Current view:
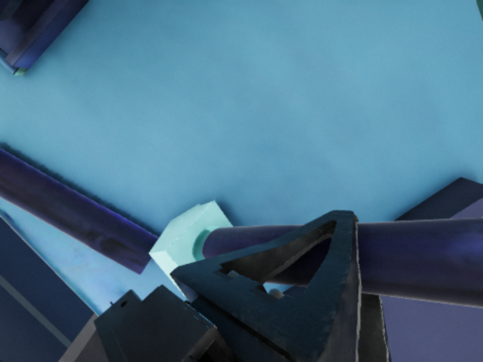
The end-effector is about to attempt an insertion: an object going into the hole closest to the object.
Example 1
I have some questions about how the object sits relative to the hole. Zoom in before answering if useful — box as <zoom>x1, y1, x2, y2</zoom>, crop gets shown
<zoom>120, 102, 380, 362</zoom>
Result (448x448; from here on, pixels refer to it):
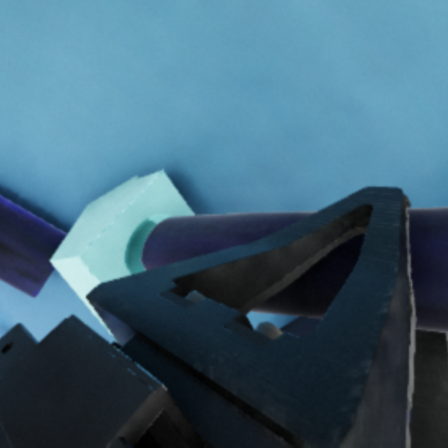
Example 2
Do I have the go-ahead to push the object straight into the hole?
Not yet. Tilt the object's tail end 6° toward the top of the picture and 5° toward the viewer, pivoting on its leading end. Then guide it straight in.
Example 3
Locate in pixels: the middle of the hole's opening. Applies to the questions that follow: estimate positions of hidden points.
(162, 258)
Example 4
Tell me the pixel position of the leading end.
(170, 257)
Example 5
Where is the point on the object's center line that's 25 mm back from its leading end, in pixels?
(215, 259)
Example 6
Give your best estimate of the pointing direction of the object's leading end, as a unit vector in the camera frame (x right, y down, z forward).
[-0.75, 0.16, 0.64]
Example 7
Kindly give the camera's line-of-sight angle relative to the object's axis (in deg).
44
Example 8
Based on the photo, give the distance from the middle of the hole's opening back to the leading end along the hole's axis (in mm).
5.8
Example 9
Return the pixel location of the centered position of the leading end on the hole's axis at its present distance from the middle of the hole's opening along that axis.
(171, 257)
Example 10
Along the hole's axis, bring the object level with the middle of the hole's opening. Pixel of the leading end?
(162, 258)
